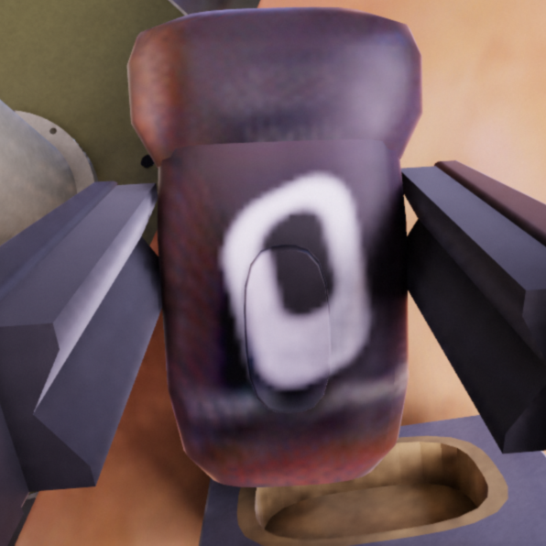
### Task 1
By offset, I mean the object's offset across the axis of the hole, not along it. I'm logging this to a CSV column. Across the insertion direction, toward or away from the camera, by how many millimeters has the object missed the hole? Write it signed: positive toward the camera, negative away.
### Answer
-6
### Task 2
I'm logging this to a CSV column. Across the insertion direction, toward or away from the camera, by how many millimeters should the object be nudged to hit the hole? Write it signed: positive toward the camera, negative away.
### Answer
6
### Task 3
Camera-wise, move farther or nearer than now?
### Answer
Nearer
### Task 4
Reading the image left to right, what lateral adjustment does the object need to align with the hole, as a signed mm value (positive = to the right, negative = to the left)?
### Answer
+15 mm
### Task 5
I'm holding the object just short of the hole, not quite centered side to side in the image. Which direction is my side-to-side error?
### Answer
Leftward.
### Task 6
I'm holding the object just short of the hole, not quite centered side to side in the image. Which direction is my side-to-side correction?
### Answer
Rightward.
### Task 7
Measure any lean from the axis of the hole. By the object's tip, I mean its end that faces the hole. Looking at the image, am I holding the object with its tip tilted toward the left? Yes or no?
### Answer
Yes
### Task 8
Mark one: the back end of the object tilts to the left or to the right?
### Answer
right
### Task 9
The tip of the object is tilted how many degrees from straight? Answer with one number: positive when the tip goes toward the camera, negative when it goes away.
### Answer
+6°
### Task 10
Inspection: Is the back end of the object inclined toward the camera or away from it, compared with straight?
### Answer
The back end is inclined 6° away from the camera.
